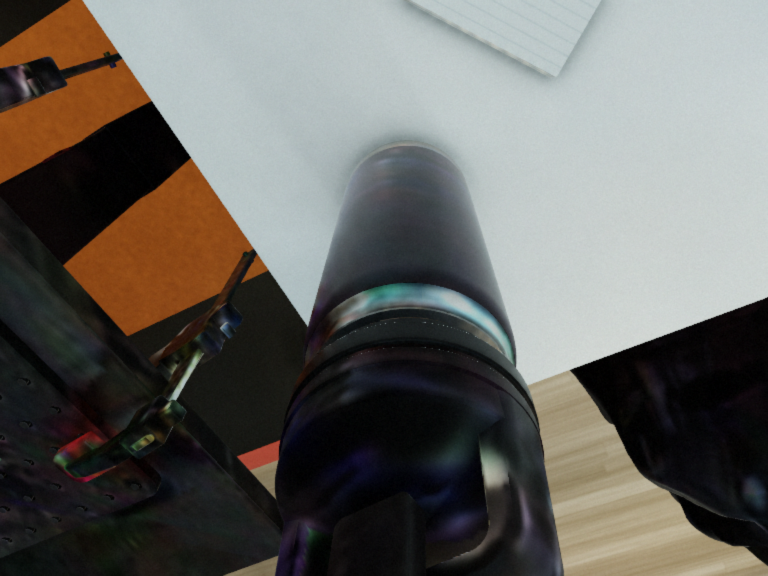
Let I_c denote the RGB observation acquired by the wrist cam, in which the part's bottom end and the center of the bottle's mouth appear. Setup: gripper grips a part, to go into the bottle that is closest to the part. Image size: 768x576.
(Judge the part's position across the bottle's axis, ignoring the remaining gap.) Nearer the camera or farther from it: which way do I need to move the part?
Farther from it.
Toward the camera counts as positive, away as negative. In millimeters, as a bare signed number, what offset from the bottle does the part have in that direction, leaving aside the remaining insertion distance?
12.9
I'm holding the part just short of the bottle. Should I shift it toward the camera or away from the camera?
I should shift it away from the camera.
